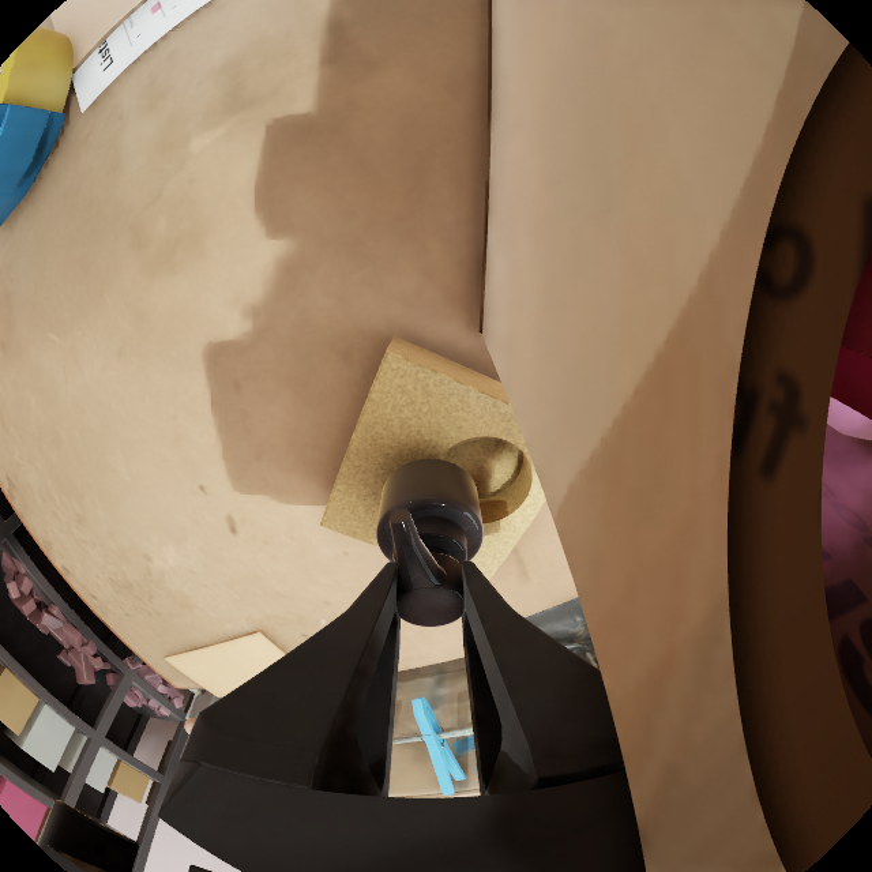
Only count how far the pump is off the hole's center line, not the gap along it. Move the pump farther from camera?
No
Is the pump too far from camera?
Yes
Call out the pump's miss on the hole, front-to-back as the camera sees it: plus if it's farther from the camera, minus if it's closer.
+1 mm
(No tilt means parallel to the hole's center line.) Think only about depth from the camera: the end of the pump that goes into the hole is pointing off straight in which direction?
Toward the camera
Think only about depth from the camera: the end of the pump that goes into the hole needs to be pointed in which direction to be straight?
Away from the camera
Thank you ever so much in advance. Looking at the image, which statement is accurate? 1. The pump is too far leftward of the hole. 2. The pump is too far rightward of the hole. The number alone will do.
1
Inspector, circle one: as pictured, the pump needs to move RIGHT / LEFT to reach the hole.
Right
